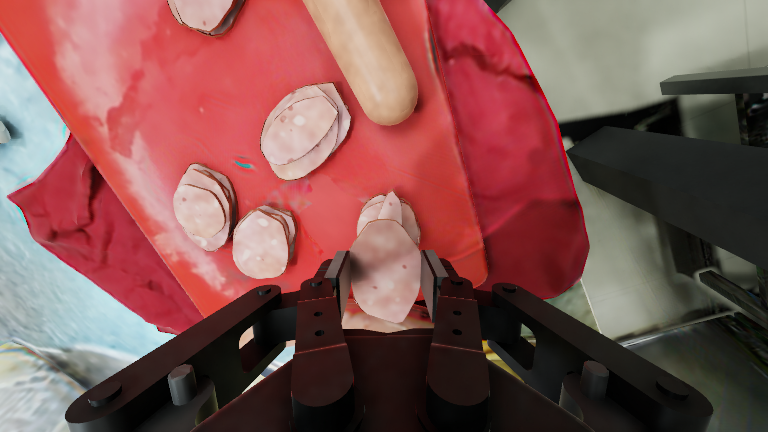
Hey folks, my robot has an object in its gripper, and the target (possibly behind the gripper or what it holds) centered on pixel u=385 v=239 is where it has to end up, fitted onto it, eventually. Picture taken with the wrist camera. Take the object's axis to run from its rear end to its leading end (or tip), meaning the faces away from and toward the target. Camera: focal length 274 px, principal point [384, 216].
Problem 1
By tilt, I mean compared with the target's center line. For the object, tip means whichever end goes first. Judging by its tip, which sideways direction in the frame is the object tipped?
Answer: Left
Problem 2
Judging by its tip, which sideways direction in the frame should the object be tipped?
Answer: Right
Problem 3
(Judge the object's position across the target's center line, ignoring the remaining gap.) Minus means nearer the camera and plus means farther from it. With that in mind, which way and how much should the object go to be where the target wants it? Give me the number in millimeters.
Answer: +1.4 mm
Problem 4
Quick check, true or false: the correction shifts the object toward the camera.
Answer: False
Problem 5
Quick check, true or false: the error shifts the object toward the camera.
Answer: True
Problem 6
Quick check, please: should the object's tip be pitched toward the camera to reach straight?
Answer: Yes
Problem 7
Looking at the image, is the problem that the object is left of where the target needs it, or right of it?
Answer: It's right of it.
